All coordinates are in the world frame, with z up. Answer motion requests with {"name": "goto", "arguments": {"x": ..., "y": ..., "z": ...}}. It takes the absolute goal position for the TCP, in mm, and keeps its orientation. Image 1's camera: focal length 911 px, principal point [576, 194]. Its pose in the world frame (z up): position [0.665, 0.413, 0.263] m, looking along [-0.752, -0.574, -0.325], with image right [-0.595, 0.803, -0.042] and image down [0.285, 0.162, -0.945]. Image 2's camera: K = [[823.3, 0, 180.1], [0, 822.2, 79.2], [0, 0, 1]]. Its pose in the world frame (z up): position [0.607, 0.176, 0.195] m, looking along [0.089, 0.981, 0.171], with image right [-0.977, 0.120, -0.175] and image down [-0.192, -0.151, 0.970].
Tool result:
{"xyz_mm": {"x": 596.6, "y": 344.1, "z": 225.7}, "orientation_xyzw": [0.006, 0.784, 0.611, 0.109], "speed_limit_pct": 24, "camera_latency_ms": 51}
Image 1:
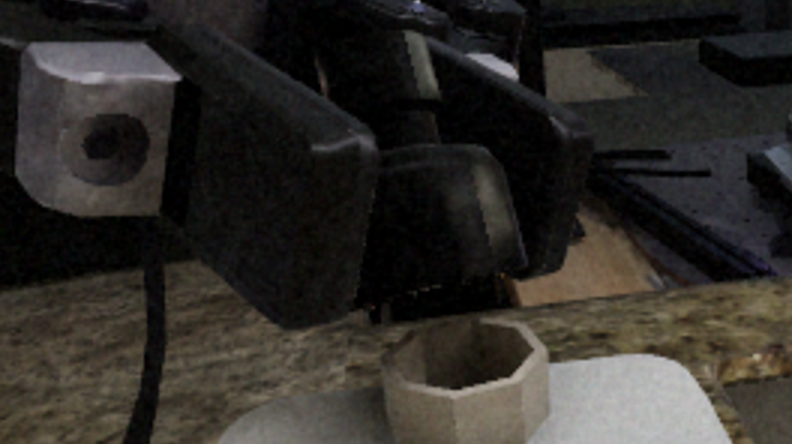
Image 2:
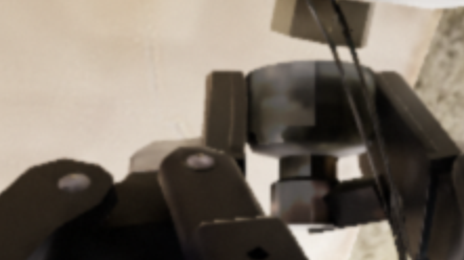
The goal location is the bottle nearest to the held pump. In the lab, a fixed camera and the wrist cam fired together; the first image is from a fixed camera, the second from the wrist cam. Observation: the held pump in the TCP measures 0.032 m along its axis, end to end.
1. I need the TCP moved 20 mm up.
{"name": "goto", "arguments": {"x": 596.6, "y": 344.1, "z": 245.7}}

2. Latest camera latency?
51 ms
